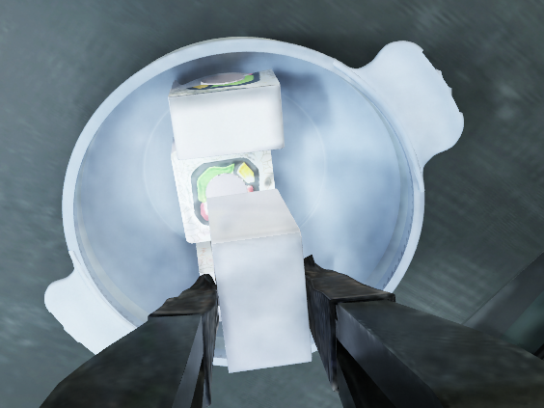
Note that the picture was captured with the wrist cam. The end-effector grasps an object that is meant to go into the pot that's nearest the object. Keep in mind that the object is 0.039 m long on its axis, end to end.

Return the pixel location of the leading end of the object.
(247, 246)
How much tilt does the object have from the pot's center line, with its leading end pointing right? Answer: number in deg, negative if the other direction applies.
-2
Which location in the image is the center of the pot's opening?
(244, 222)
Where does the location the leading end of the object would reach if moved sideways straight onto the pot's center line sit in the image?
(247, 237)
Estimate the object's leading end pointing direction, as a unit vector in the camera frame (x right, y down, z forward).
[-0.06, -0.26, 0.96]
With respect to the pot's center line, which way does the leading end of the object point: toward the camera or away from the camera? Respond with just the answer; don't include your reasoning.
away
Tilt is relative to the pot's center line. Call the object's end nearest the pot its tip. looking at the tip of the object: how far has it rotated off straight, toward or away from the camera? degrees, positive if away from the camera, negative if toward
+5°
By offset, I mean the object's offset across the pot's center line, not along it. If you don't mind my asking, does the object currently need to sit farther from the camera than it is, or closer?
closer
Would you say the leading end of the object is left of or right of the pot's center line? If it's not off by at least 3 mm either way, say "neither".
neither
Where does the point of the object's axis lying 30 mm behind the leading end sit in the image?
(259, 290)
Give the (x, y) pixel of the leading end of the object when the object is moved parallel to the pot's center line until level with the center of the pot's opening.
(244, 230)
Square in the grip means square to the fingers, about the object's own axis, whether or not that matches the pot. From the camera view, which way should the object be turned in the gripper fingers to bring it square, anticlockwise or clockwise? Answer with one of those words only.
clockwise
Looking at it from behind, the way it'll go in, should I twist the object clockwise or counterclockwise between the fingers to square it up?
clockwise
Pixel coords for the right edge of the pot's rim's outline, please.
(412, 190)
